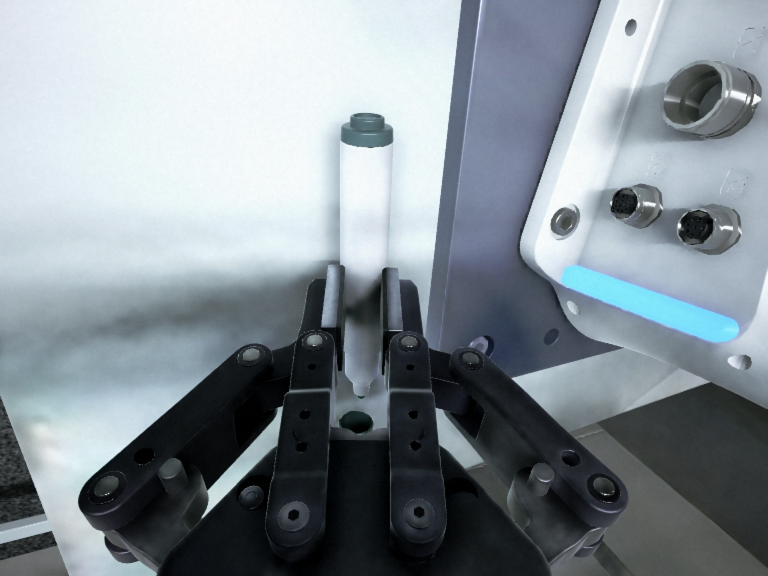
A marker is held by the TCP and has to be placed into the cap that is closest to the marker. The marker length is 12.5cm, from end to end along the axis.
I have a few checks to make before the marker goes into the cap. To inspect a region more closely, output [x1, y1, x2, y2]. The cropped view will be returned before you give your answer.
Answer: [290, 330, 440, 480]
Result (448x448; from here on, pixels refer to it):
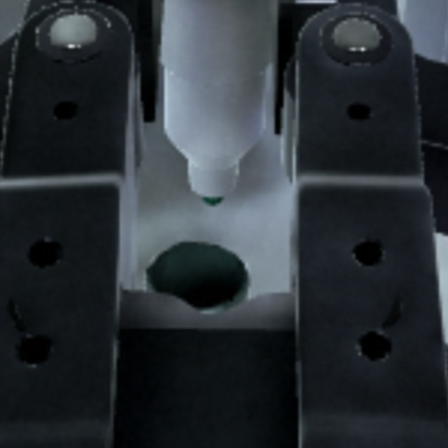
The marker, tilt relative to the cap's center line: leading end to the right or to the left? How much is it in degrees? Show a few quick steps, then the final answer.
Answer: Leading end at [212, 201]
30 mm back along its center line: [216, 48]
If it were straight, that would be at [215, 36]
The difference has a component of 1.0 px to the right
At about 6.9 px/mm, that's 1.0 / 6.9 = 0.1 mm
Its rear end leans asin(0.1 / 30) = 0° that way
Answer: 0 degrees
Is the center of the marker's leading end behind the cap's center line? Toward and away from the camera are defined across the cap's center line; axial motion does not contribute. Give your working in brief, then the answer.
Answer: Leading end at [212, 201], cap at [197, 275]
Gap along the axis ≈ 16.8 mm
Pushed straight in, it lands at [211, 286]
Its miss has a component of 10.2 px toward the viewer
Scale that way ≈ 4.28 px/mm
Offset = 10.2 / 4.28 = 2.4 mm
Answer: no
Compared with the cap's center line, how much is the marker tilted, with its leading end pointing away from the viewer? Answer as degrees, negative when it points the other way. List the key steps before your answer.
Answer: If it were straight, the marker would be seen about 52° from end-on
It's seen about 46° from end-on
Its rear end leans 52 - 46 = 6° toward the viewer, so its leading end points away from the viewer
Answer: 6
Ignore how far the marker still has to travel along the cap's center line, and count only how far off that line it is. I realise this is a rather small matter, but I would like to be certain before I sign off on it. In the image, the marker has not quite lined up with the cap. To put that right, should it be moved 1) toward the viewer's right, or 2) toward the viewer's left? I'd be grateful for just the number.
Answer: 2
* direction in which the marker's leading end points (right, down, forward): [-0.04, 0.85, 0.52]
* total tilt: 6 degrees
